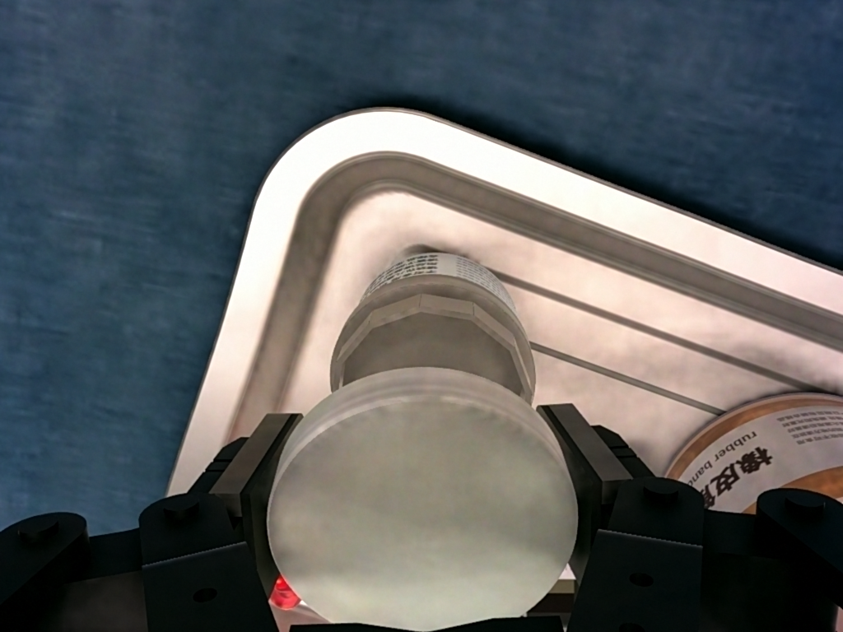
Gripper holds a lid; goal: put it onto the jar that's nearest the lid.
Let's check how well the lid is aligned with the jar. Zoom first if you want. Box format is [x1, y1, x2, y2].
[140, 122, 650, 632]
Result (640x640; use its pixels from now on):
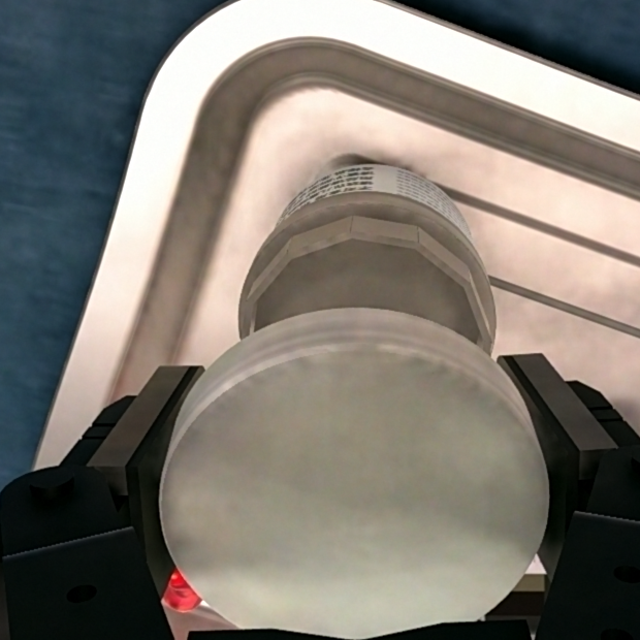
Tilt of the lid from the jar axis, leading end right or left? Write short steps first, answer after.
Leading end at [353, 466]
10 mm back along its center line: [355, 513]
If it were straight, that would be at [349, 507]
The difference has a component of 5.9 px right
At about 7.47 px/mm, that's 5.9 / 7.47 = 0.8 mm
Its back end leans asin(0.8 / 10) = 5° that way, so its leading end points left
Answer: left
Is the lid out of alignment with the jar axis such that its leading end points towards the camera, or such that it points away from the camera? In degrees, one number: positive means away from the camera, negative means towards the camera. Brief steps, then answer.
Leading end at [353, 466]
10 mm back along its center line: [355, 513]
If it were straight, that would be at [349, 507]
The difference has a component of 5.4 px away from the camera
At about 6.33 px/mm, that's 5.4 / 6.33 = 0.9 mm
Its back end leans asin(0.9 / 10) = 5° that way, so its leading end points towards the camera
Answer: -5
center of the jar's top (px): [363, 351]
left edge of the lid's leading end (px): [170, 457]
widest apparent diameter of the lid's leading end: 364 px
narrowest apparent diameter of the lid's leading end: 295 px
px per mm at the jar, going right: 5.5
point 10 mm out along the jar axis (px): [361, 377]
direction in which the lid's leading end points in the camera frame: [-0.02, -0.41, 0.91]
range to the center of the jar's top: 17.0 cm
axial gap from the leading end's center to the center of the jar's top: 37.6 mm
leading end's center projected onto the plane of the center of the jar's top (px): [364, 351]
